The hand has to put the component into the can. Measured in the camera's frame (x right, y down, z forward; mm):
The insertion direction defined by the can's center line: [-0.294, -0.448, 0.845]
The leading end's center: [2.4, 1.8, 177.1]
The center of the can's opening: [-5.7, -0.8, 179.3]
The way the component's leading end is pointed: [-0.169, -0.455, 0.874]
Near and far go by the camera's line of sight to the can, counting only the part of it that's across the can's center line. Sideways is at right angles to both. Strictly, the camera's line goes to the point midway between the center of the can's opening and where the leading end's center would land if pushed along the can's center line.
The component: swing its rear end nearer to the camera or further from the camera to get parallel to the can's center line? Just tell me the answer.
Further

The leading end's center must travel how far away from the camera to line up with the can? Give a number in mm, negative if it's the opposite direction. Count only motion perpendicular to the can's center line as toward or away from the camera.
-4.4

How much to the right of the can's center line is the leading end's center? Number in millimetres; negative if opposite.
5.4

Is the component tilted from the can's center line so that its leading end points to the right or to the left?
Right
